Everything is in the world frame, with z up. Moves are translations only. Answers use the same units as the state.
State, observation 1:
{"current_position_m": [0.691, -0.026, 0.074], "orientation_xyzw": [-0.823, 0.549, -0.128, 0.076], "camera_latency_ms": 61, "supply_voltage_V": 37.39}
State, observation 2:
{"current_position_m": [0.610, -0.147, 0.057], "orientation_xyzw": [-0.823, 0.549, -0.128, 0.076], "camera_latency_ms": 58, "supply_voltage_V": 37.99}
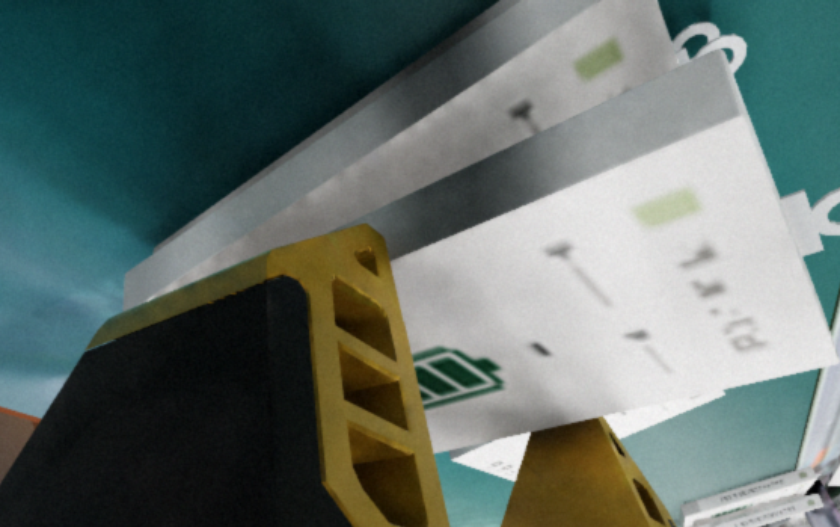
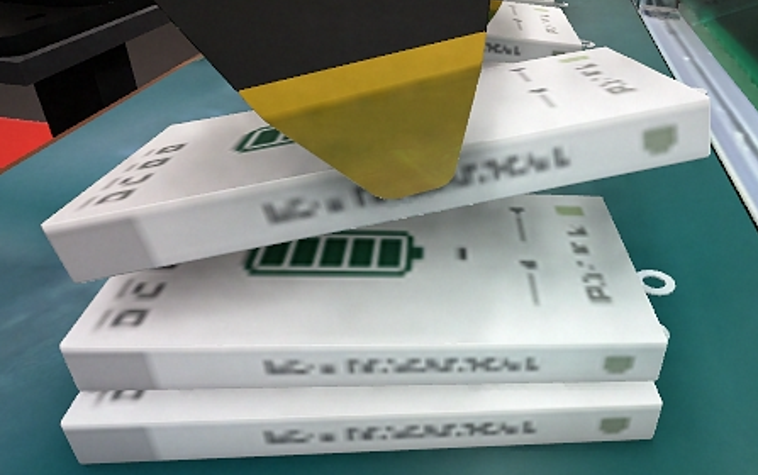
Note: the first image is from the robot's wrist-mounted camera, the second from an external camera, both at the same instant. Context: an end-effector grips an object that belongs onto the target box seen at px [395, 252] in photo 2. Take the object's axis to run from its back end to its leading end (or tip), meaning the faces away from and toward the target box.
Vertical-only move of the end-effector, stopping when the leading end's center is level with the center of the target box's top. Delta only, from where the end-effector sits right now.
[0.000, 0.000, -0.023]
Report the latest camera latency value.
58 ms
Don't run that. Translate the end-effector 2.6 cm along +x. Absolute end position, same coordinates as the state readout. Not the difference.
[0.636, -0.147, 0.057]
